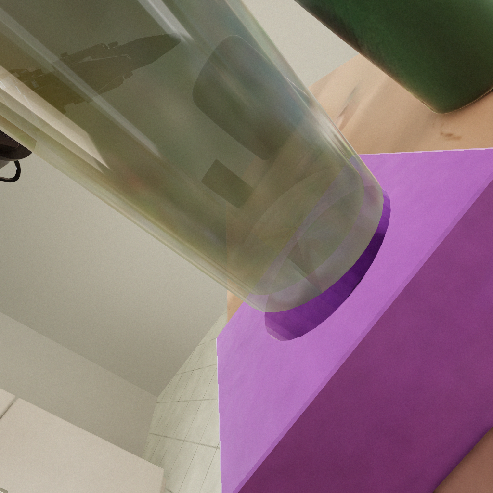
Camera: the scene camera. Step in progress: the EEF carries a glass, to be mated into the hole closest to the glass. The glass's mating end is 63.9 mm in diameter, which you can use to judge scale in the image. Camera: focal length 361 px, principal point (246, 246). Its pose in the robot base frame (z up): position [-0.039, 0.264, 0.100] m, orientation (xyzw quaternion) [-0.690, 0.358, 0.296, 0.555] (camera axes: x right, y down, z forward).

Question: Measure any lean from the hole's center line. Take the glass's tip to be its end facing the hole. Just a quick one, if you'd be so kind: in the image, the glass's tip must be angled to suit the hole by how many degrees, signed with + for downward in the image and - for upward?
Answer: -6.9°

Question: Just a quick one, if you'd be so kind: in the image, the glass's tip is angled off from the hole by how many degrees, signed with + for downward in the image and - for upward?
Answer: +6.9°

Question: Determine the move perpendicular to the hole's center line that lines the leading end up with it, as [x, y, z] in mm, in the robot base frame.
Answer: [-3.2, 2.7, 0.0]

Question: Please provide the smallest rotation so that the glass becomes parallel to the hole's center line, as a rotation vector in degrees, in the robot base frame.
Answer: [-12, -6, 0]

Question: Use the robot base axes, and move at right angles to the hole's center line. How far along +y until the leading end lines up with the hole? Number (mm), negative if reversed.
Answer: 2.7

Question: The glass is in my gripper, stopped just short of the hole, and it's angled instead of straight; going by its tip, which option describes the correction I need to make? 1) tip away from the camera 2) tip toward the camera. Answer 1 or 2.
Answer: 2

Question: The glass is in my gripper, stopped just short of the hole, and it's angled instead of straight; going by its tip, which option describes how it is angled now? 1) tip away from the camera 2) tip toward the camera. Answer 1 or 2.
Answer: 1

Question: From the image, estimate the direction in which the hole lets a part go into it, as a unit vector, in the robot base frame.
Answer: [0.00, 0.00, -1.00]

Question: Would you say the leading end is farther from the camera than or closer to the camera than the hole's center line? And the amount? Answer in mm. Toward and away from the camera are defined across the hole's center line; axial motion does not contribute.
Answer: 2.4 mm closer

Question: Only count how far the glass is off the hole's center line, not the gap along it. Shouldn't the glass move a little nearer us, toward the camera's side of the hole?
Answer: No
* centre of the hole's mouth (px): (319, 259)
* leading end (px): (303, 236)
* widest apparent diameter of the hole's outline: 185 px
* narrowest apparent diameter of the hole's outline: 74 px
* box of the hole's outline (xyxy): [264, 185, 390, 340]
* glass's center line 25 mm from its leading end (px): (256, 191)
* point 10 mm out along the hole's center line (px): (298, 244)
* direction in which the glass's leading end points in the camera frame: [0.69, 0.59, 0.41]
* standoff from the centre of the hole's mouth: 11.0 mm
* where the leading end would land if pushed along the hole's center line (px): (326, 253)
